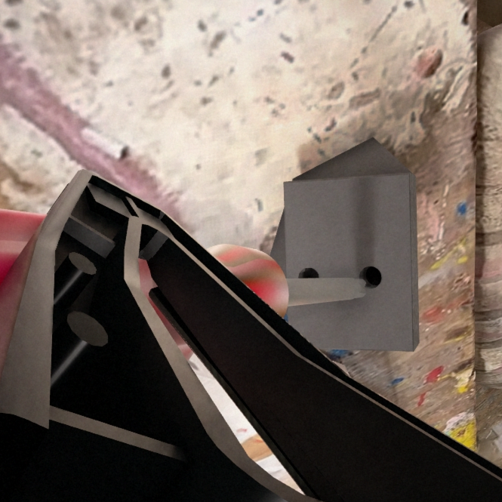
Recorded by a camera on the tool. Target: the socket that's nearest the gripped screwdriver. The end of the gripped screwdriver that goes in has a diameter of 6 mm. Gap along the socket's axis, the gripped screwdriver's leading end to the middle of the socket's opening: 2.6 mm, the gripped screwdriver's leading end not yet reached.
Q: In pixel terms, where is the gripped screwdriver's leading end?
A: (361, 287)
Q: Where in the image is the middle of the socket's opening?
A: (370, 277)
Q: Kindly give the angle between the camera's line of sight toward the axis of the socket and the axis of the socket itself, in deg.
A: 11 degrees
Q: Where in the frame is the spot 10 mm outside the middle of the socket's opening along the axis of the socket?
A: (363, 280)
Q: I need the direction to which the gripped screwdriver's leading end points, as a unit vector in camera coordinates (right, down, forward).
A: [0.46, -0.01, 0.89]
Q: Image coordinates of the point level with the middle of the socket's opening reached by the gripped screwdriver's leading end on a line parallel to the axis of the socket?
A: (363, 287)
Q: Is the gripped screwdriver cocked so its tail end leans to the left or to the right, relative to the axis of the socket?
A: left
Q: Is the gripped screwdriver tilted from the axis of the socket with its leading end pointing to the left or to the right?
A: right
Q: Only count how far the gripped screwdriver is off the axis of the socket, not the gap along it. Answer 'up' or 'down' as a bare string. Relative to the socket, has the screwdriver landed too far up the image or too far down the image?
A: down
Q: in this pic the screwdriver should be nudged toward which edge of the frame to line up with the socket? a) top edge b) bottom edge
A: a
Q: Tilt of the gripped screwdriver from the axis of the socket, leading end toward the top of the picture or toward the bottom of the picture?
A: down
